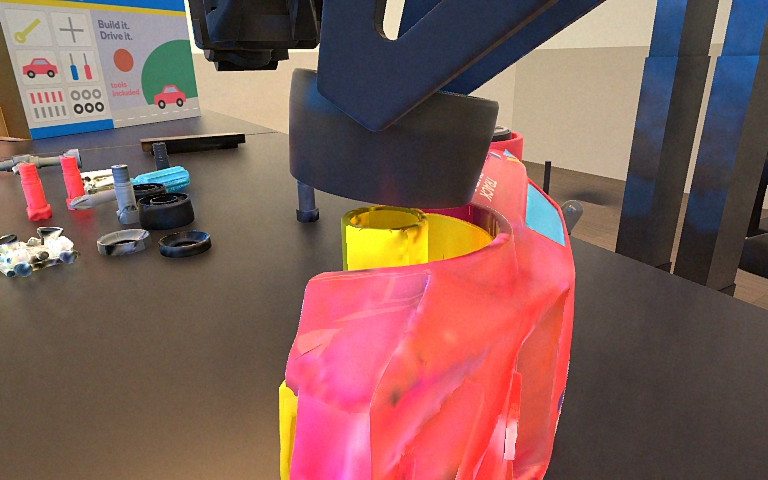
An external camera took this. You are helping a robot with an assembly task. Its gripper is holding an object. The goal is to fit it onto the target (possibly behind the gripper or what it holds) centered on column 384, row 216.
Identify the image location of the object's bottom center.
(381, 182)
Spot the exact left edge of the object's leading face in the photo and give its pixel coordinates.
(290, 168)
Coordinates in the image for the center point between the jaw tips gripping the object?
(382, 110)
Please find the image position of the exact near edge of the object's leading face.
(382, 205)
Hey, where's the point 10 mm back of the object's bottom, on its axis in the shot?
(388, 141)
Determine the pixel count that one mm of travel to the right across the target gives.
4.3
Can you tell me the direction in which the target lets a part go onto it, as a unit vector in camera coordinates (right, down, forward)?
[0.02, 0.94, 0.35]
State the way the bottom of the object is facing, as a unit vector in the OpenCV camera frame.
[-0.16, 0.94, 0.32]
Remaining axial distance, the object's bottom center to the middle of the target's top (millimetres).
5.9 mm
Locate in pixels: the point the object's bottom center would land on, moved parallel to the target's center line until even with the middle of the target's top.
(381, 205)
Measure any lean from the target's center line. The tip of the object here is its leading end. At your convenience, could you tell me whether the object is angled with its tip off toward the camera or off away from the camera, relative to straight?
Toward
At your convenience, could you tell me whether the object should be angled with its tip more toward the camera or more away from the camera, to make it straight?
Away
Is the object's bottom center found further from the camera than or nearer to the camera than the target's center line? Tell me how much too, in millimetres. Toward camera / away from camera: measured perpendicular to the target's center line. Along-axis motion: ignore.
further, 8.6 mm
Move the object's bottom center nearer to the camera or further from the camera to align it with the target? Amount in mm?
nearer, 8.6 mm
